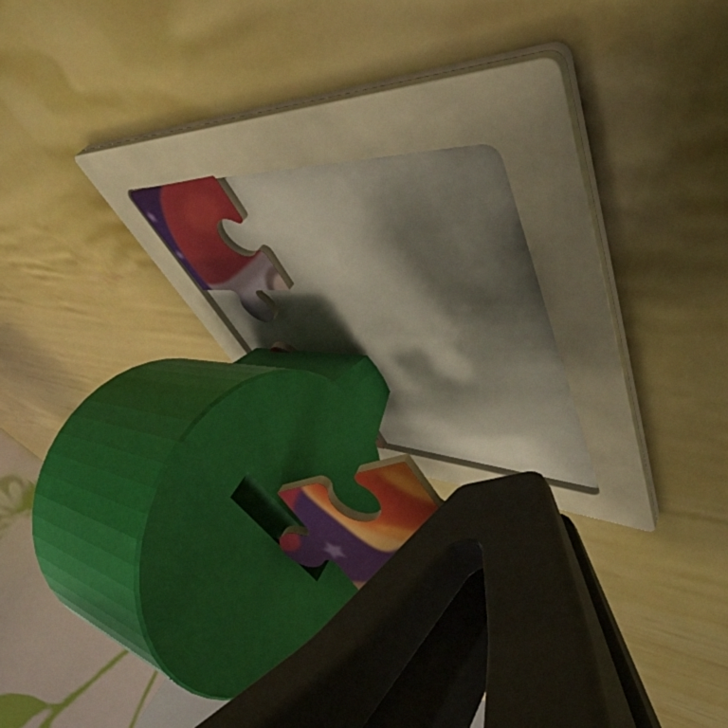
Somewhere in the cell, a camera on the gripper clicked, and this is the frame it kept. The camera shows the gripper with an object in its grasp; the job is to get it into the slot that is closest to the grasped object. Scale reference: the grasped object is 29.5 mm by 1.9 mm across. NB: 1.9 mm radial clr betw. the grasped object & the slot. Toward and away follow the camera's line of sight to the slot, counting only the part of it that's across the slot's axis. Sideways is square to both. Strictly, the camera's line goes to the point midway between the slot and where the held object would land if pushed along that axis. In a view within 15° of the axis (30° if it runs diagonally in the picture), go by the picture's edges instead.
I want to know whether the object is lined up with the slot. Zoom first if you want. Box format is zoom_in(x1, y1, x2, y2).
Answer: zoom_in(120, 420, 420, 720)
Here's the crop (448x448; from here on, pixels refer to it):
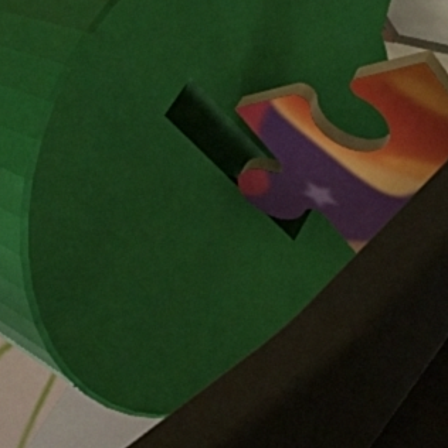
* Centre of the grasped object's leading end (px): (249, 192)
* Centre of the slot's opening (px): (245, 164)
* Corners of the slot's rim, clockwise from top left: (190, 77), (314, 205), (294, 241), (164, 115)
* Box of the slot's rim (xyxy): [164, 77, 314, 241]
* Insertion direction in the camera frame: [-0.77, -0.06, 0.64]
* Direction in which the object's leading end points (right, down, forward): [-0.76, 0.29, 0.58]
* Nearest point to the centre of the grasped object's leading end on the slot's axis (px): (253, 167)
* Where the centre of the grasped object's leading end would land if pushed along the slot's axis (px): (241, 190)
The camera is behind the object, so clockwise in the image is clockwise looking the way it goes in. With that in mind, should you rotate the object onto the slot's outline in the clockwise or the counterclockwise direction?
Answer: Rotate it in the counterclockwise direction.
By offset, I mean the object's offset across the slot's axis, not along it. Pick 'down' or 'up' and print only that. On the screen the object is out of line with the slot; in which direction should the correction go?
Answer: up
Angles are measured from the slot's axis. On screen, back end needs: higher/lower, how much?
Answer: Lower, 19°
